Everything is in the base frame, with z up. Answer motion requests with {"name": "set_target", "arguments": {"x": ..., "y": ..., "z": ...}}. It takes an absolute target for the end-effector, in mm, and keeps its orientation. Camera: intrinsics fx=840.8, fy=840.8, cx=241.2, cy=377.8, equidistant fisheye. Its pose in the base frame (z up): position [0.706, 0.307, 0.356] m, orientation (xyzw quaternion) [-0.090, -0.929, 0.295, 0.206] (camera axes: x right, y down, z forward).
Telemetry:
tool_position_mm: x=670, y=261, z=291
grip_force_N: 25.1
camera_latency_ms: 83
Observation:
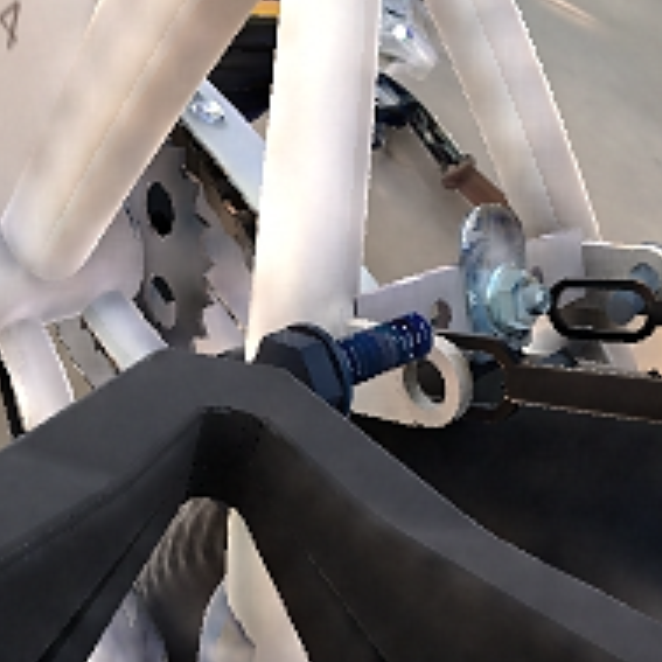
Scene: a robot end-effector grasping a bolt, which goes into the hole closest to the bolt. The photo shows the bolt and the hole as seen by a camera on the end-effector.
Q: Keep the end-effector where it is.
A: {"name": "set_target", "arguments": {"x": 670, "y": 261, "z": 291}}
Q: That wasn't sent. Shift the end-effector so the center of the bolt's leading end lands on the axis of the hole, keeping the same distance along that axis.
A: {"name": "set_target", "arguments": {"x": 669, "y": 264, "z": 283}}
